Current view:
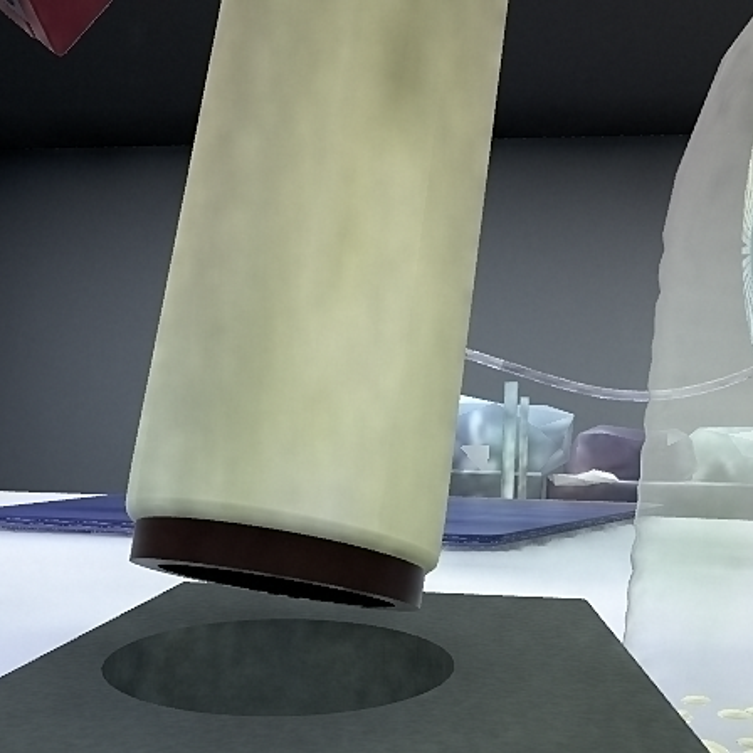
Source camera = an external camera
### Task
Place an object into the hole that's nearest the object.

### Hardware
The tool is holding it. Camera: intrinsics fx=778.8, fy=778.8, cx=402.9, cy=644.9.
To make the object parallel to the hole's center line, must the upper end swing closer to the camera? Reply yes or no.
Yes
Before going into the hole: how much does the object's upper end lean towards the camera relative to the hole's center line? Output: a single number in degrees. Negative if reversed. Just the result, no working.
-15
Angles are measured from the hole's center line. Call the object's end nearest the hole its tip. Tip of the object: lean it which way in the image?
Right
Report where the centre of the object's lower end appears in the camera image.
(279,587)
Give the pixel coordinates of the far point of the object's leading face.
(274,594)
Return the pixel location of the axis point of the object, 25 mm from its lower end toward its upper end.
(308,407)
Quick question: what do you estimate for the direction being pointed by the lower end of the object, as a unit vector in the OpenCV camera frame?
[-0.16, 0.99, -0.02]
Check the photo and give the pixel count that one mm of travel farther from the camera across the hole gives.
2.0
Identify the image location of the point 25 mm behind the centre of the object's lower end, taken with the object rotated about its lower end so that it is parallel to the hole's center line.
(277,394)
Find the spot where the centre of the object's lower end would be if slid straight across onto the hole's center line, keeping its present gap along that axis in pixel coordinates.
(283,587)
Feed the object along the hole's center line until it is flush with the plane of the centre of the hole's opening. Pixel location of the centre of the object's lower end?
(279,657)
